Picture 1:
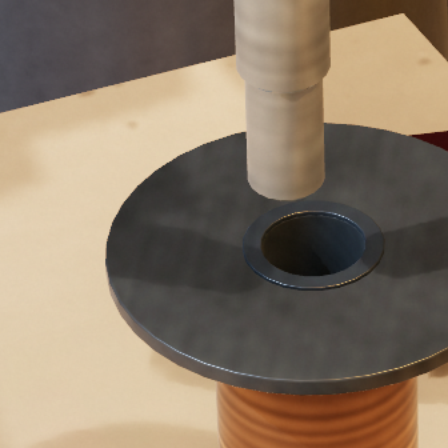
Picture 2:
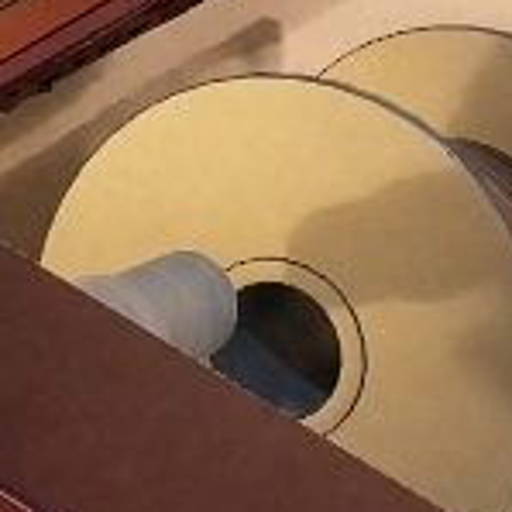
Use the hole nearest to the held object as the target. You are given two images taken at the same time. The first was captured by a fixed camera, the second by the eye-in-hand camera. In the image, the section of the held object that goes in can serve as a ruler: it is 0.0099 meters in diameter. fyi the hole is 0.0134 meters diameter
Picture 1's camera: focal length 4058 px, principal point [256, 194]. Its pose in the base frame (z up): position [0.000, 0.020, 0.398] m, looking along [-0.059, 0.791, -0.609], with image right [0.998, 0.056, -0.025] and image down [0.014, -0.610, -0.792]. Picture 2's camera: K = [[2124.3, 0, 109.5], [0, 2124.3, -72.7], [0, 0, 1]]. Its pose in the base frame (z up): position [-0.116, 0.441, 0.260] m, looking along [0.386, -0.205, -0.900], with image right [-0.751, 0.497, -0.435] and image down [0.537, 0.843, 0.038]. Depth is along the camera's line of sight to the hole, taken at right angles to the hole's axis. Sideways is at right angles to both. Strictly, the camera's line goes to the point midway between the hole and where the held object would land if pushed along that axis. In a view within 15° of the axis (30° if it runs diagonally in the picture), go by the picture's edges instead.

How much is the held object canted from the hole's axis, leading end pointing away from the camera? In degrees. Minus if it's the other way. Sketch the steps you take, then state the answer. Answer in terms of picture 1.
If it were straight, the held object would be seen about 53° from end-on
It's seen about 52° from end-on
Its back end leans 53 - 52 = 1° toward the camera, so its leading end points away from the camera
Final answer: +1

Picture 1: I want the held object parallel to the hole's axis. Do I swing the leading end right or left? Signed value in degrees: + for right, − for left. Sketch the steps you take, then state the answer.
Leading end at [286, 182]
20 mm back along its center line: [283, 57]
If it were straight, that would be at [283, 55]
The difference has a component of 0.1 px right
At about 7.96 px/mm, that's 0.1 / 7.96 = 0.0 mm
Its back end leans asin(0.0 / 20) = 0° that way
Final answer: 0

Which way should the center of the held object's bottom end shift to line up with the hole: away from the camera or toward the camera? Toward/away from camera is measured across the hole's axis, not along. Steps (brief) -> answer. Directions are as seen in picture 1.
Picture 1: leading end at [286, 182], hole at [313, 243]
Picture 2: leading end at [192, 302], hole at [274, 352]
Let g be the gap along the axis, d the offset away from picture 1's camera, and s the offset to the right in picture 1
s ≈ -3.4 mm
In picture 1 it looks 7.9 mm out along the axis: 0.79 g + 0.62 d = 7.9
In picture 2 it looks -7.8 mm across the axis (down is positive): 1.0 d + 0.06 s = -7.8
Solving: g = 16.0 mm, d = -7.6 mm
Final answer: away
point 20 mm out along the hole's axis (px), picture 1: [310, 122]
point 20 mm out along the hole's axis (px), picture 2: [193, 400]
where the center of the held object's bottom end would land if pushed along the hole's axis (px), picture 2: [256, 270]
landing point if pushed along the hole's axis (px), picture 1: [288, 279]
